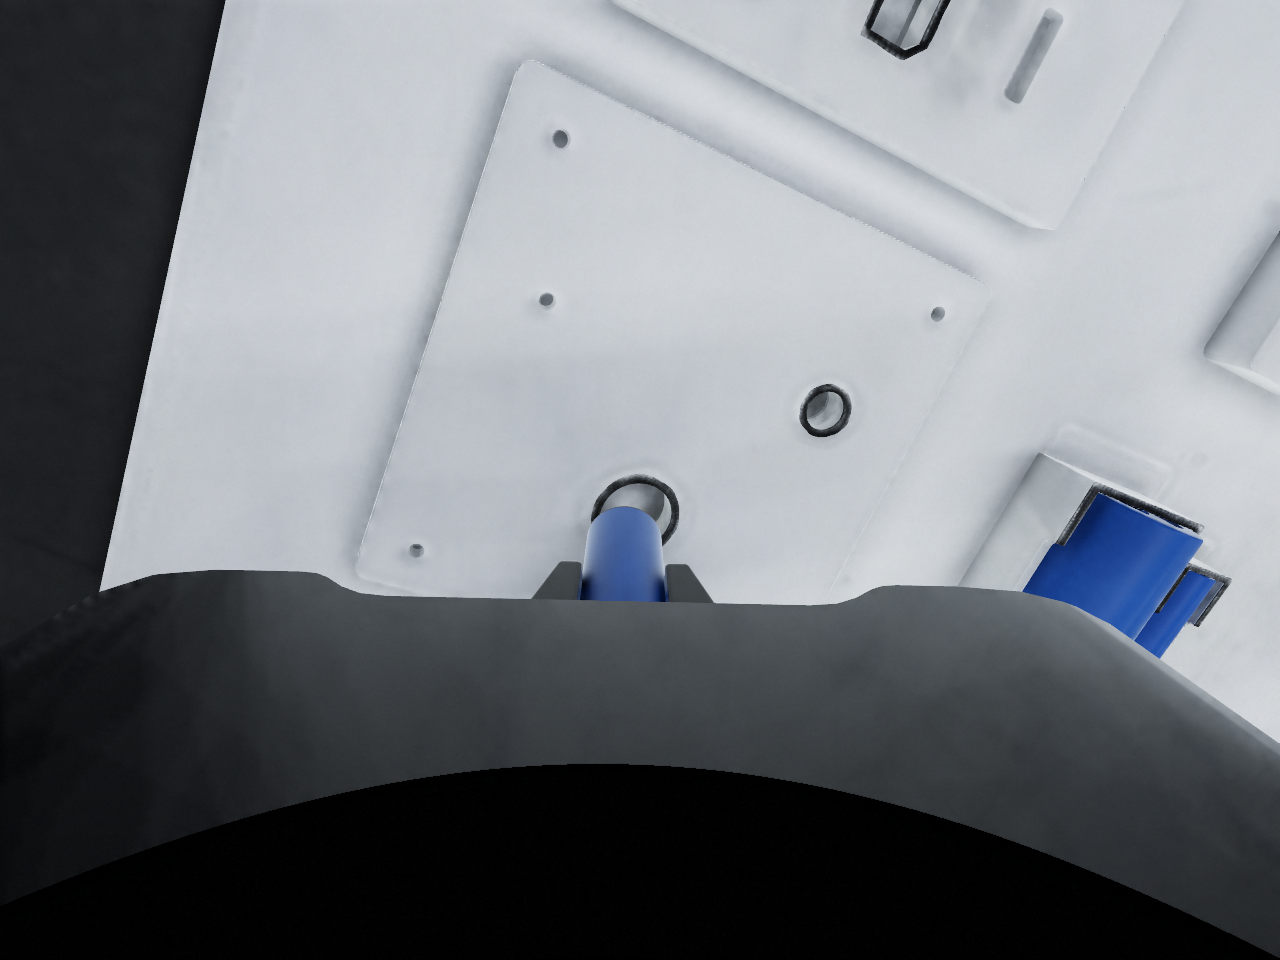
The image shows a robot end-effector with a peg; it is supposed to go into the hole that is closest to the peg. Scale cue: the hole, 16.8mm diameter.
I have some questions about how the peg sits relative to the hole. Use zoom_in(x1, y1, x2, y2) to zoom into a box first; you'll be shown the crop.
zoom_in(540, 400, 770, 630)
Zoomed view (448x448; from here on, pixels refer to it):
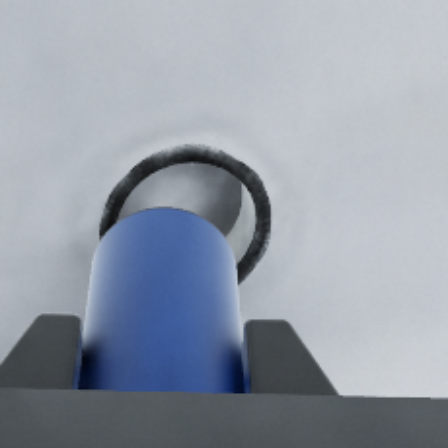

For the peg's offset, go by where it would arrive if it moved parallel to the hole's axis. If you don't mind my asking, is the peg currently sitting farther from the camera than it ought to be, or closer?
closer

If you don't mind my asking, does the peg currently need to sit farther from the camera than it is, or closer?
farther

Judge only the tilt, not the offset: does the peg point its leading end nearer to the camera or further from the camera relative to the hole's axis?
Further

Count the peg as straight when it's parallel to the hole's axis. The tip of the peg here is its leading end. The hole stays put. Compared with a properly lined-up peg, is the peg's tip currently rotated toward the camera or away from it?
The tip is rotated 5.0° away from the camera.

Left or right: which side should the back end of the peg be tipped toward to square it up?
Right
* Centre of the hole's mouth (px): (187, 228)
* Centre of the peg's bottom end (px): (164, 271)
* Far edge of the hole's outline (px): (210, 286)
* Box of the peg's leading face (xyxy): [92, 205, 236, 334]
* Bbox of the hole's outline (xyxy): [116, 162, 257, 292]
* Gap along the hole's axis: 14 mm
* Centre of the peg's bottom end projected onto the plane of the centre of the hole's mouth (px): (142, 215)
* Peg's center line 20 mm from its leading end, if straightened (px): (200, 366)
